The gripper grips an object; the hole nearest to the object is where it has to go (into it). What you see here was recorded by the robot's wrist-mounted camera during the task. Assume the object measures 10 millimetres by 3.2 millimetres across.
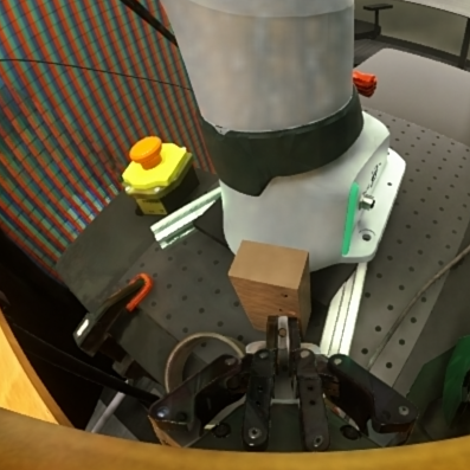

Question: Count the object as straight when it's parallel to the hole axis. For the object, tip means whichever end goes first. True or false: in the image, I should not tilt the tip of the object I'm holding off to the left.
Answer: True

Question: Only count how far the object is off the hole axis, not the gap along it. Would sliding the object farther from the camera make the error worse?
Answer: No

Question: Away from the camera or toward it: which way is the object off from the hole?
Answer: toward

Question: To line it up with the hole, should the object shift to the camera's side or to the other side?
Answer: the other side

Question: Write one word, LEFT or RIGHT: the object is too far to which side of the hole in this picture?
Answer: LEFT

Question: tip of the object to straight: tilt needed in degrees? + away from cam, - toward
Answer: +15°

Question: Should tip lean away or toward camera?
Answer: away
